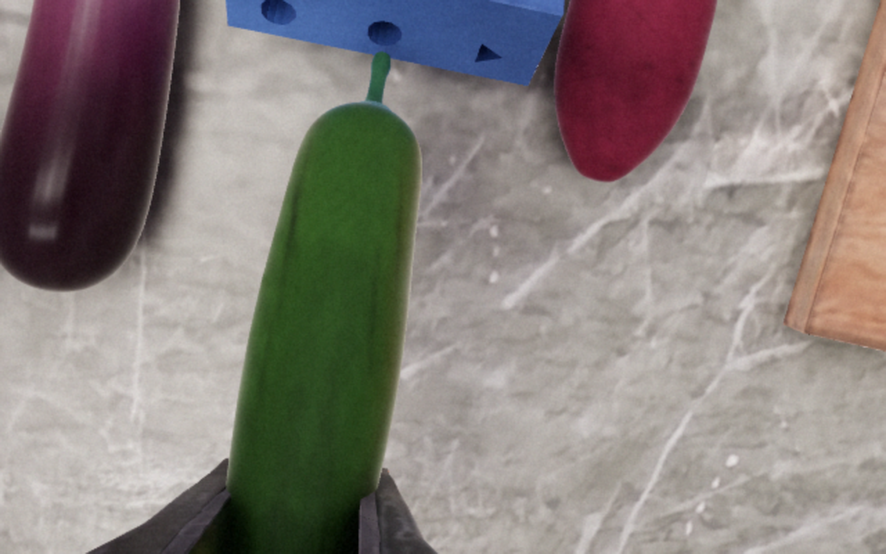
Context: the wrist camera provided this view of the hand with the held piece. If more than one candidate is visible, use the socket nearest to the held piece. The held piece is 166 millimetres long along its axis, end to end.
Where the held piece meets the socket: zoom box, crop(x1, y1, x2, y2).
crop(300, 0, 470, 170)
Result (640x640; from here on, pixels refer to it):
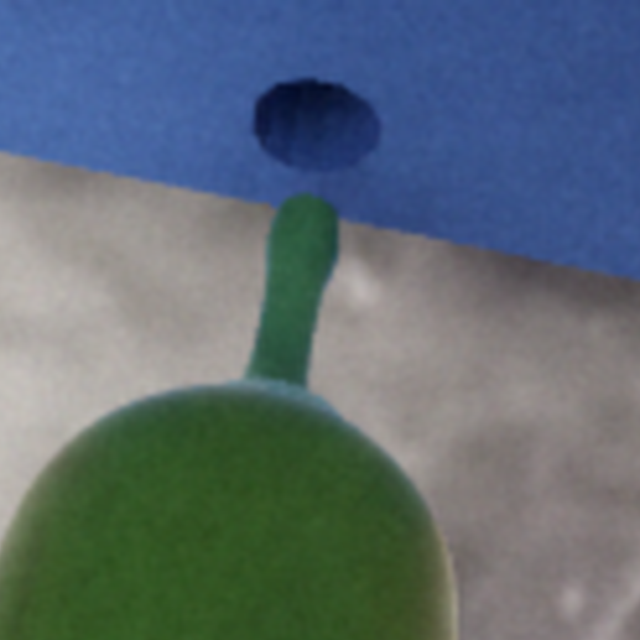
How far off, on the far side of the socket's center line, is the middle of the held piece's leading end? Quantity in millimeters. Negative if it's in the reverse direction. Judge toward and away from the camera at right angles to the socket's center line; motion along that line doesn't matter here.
5
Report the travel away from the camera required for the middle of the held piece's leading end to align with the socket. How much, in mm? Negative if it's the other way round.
-5
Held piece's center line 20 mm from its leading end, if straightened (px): x=269, y=470
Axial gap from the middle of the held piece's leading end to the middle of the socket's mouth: 4 mm
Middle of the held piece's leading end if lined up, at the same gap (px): x=308, y=171
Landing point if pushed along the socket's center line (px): x=314, y=176
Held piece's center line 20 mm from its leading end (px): x=272, y=412
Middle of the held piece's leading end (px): x=307, y=220
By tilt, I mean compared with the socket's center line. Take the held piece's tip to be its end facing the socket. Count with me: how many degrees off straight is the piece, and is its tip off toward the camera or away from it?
15.4 degrees, away from the camera.
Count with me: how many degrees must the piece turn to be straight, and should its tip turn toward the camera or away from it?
15.4 degrees, toward the camera.
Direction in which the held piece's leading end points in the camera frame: [0.06, -0.78, 0.62]
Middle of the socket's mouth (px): x=315, y=127
